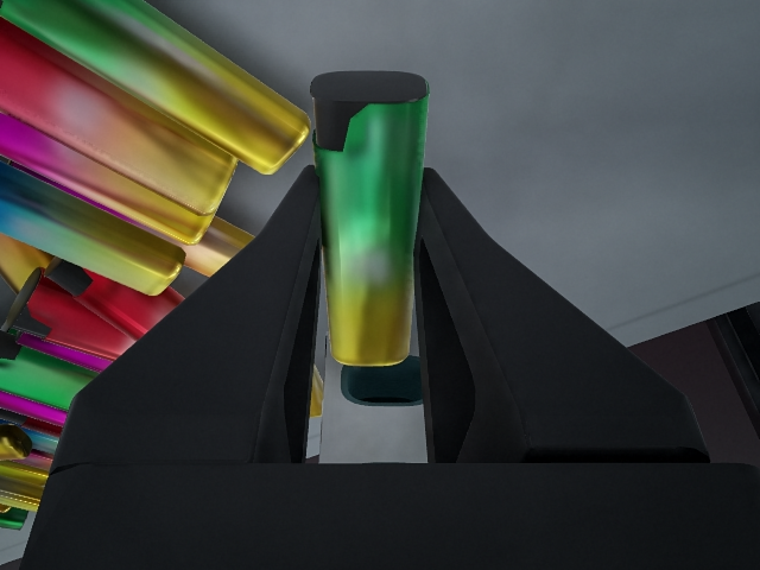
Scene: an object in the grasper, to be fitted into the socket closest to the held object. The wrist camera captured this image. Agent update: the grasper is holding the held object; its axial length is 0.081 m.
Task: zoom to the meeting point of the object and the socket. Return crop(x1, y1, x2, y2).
crop(80, 140, 470, 530)
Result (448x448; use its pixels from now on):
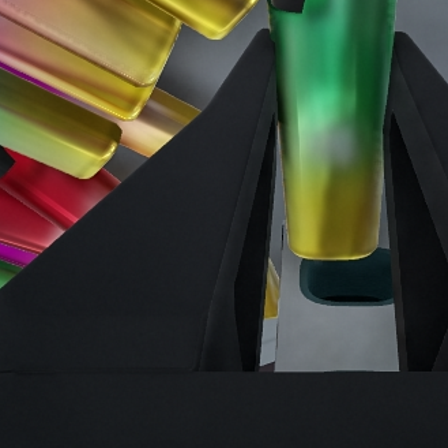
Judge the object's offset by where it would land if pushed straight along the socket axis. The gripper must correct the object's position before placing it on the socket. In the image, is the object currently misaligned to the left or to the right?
To the left
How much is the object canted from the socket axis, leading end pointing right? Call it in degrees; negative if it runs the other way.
2
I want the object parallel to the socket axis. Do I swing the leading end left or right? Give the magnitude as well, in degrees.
left, 2°
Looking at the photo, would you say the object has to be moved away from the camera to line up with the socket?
No
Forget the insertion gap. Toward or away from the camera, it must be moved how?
Toward the camera
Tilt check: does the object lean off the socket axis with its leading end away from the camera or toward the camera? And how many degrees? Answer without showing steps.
toward, 12°
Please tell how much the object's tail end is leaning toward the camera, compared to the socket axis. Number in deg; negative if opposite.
-12
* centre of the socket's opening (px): x=354, y=276
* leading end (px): x=333, y=244
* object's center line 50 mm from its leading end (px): x=332, y=87
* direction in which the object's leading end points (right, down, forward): [-0.01, 0.66, 0.75]
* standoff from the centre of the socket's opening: 15 mm
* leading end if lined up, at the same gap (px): x=357, y=254
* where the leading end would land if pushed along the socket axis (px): x=332, y=266
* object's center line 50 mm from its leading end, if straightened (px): x=336, y=134
